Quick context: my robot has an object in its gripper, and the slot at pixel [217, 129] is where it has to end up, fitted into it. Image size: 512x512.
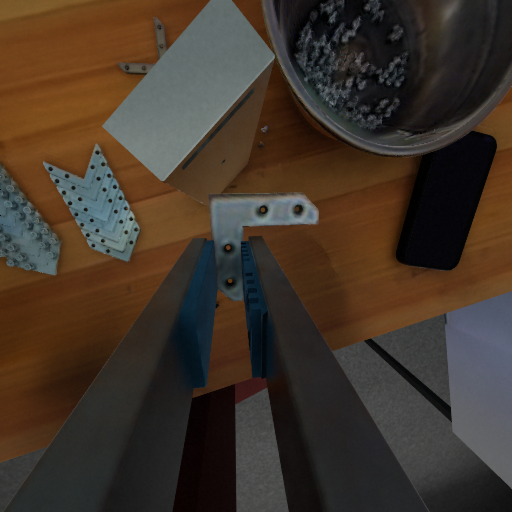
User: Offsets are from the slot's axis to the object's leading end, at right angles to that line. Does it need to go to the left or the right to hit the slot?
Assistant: right
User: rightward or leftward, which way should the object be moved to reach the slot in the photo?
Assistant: rightward
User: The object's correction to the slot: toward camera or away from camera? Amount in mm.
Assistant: Away from camera, 5.1 mm.
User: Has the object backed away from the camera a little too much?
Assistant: No
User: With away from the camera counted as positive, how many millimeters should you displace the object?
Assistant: 5.1 mm
